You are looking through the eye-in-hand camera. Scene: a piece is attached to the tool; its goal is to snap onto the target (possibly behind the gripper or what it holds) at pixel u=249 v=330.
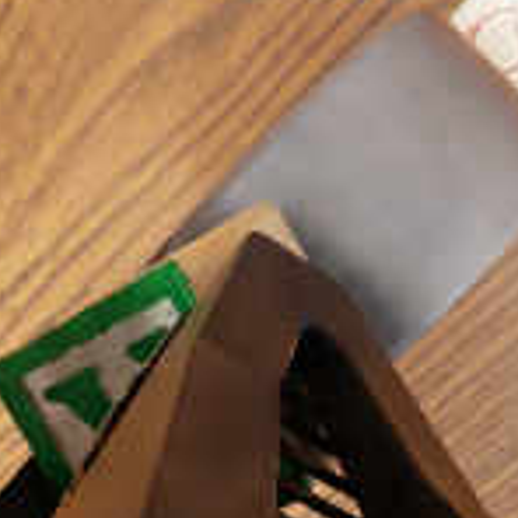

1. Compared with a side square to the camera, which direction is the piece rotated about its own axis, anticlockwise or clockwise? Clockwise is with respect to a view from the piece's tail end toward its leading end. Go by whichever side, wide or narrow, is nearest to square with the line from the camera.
Clockwise
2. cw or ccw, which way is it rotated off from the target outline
cw
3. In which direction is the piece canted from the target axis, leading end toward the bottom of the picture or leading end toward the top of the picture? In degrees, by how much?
Down, 3°
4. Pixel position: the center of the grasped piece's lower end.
(240, 344)
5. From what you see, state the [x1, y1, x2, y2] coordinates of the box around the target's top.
[127, 202, 378, 452]
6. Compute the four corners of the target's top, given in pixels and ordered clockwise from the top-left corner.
(202, 202), (378, 375), (294, 452), (127, 287)
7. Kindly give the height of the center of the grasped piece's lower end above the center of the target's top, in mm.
3.7 mm
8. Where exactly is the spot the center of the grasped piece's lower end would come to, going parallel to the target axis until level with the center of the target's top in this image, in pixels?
(250, 334)
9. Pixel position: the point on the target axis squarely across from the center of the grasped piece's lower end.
(240, 340)
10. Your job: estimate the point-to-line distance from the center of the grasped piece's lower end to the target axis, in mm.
0.6 mm
